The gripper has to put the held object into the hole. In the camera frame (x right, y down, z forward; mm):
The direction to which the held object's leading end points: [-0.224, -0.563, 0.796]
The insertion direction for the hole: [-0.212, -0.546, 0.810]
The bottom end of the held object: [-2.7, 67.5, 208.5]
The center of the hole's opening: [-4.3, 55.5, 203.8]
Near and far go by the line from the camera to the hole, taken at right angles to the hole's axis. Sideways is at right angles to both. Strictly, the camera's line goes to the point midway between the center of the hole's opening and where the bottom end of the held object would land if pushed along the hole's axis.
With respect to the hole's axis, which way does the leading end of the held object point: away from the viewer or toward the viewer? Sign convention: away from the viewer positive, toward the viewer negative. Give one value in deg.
-1.3
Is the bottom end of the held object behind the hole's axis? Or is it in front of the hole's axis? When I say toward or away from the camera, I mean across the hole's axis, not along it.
Behind
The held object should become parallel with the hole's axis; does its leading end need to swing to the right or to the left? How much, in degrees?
Right, 0.5°
